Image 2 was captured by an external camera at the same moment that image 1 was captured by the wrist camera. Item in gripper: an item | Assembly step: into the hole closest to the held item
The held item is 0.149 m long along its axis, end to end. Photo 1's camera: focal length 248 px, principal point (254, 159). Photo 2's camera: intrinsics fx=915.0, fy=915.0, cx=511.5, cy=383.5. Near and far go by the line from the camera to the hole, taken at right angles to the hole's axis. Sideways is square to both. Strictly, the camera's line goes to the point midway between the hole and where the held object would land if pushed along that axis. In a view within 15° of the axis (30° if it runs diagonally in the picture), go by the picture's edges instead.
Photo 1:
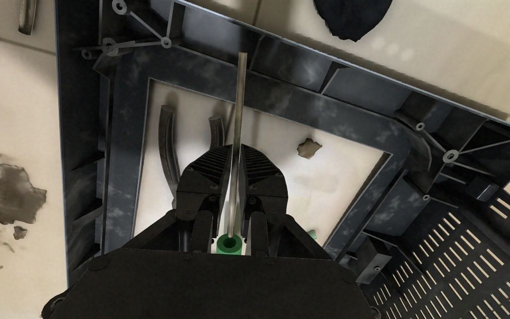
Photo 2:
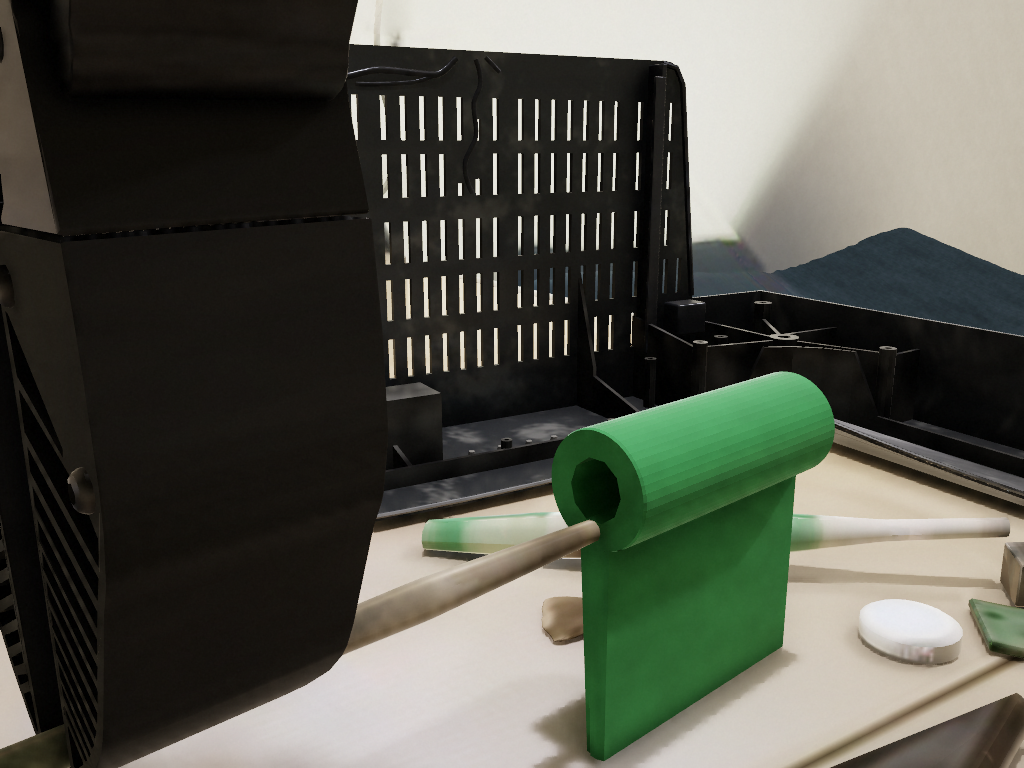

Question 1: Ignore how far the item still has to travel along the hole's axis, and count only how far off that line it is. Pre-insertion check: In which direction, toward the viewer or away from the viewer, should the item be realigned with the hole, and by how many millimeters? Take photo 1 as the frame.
Toward the viewer, 7 mm

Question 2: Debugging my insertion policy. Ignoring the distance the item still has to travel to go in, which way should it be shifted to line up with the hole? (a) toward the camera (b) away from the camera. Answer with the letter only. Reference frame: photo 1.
a
